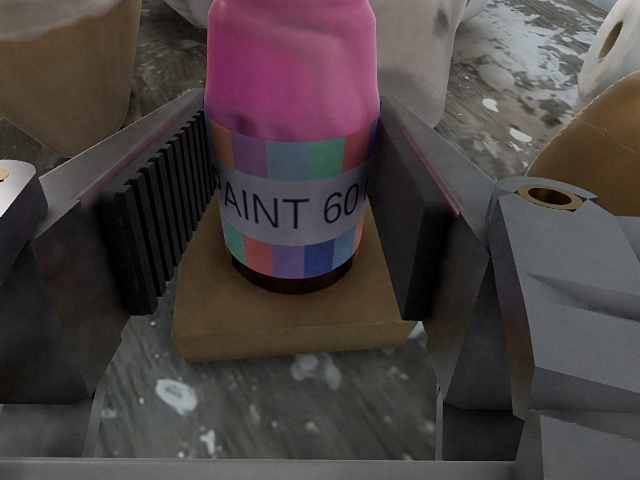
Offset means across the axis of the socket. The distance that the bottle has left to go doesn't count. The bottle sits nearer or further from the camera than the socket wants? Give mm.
Nearer, 2.4 mm.
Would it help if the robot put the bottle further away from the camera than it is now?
Yes
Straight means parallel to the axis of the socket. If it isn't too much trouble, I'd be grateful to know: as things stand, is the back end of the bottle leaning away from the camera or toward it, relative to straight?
Away
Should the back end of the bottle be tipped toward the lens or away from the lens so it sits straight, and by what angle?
Toward the lens, 12°
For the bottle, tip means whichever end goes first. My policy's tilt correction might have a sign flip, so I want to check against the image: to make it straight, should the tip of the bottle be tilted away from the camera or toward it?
The tip should be tilted away from the camera.
